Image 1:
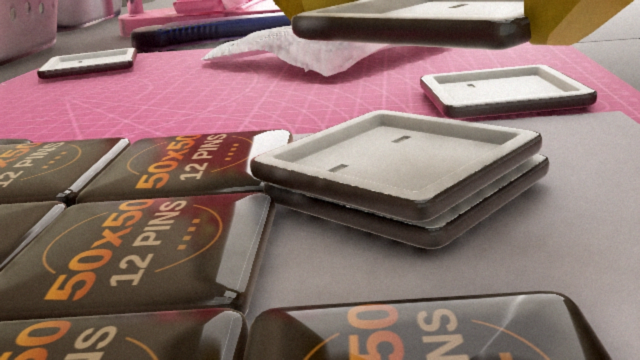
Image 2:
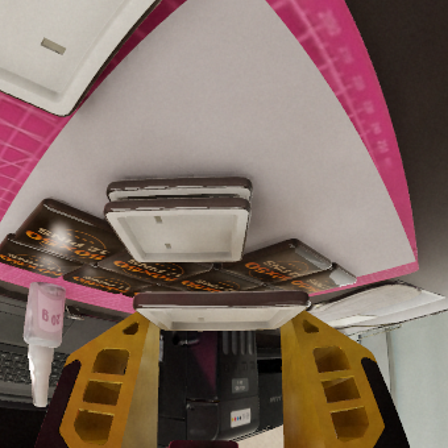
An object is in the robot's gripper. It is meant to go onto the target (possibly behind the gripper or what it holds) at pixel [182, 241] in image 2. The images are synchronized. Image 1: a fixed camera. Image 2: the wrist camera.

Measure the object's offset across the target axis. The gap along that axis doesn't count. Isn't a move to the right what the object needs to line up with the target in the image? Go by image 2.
No
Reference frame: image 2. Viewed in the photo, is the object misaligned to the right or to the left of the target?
Right
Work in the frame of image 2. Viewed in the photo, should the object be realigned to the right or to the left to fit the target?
Left
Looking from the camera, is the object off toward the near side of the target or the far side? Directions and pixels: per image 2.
Near side
